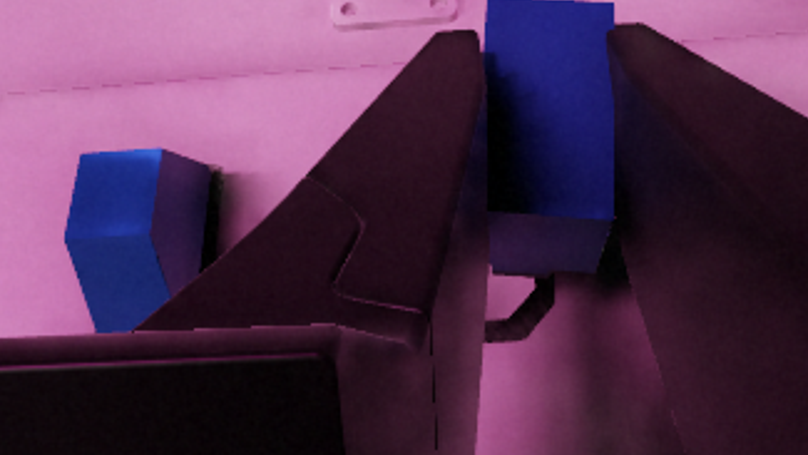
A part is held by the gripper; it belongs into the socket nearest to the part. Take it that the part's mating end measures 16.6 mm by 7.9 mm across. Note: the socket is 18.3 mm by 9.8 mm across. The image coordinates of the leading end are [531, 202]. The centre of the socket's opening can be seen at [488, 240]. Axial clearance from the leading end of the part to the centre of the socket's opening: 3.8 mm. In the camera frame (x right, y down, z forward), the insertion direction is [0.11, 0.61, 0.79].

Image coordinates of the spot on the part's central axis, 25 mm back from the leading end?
[545, 108]
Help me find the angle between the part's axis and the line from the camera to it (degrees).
20°
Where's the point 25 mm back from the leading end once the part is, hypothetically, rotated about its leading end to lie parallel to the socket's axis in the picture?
[521, 80]
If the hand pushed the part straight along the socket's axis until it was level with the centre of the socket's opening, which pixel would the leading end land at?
[533, 217]
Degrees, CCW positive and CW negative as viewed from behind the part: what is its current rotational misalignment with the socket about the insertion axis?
-6°
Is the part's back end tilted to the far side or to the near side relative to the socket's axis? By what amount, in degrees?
near side, 7°
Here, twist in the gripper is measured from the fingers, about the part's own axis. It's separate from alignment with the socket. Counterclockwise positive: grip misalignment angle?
-7°
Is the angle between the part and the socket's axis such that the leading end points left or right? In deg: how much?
left, 4°
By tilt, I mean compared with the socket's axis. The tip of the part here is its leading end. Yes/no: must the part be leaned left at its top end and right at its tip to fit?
yes
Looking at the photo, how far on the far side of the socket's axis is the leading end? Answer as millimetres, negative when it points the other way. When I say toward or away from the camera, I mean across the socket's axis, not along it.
2
